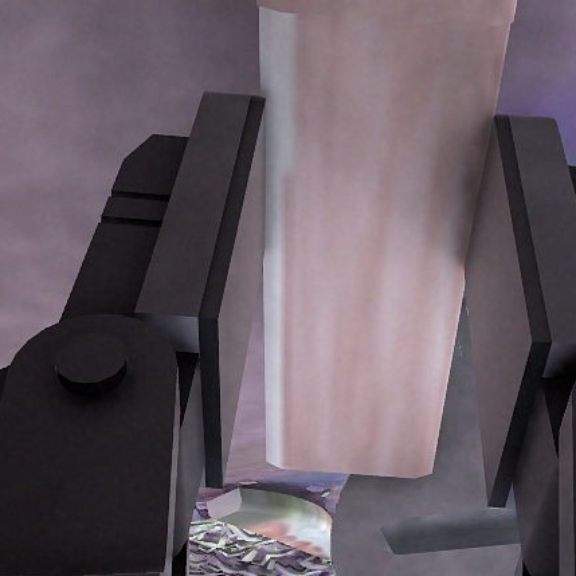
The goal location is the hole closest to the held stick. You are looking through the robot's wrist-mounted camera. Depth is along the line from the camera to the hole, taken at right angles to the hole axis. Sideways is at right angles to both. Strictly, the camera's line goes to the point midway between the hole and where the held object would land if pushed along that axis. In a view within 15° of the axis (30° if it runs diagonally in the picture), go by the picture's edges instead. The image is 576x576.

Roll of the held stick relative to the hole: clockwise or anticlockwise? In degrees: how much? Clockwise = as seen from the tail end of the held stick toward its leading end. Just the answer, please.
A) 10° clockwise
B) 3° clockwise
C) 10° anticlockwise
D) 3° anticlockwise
B
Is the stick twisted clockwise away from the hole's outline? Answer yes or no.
Yes
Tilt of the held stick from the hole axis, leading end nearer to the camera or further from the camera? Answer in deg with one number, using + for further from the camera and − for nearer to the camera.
-6
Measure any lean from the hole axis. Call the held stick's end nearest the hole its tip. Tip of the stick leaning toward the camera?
Yes
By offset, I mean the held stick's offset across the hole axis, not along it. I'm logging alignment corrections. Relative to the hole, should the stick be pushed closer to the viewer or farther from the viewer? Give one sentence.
It should be pushed closer to the viewer.
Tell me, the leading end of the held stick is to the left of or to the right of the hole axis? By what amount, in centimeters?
left, 1.15 cm
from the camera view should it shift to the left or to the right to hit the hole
to the right
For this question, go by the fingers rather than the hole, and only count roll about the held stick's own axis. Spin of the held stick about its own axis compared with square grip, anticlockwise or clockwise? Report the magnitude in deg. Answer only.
clockwise, 1°
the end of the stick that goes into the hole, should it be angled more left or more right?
right
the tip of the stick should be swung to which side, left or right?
right
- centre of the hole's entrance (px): [460, 530]
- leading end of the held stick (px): [349, 459]
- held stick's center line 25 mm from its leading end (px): [358, 347]
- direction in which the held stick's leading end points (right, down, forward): [-0.05, 0.74, 0.67]
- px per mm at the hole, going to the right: 6.3
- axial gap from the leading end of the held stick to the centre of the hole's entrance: 1.74 cm
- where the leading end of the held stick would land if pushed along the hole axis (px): [371, 503]
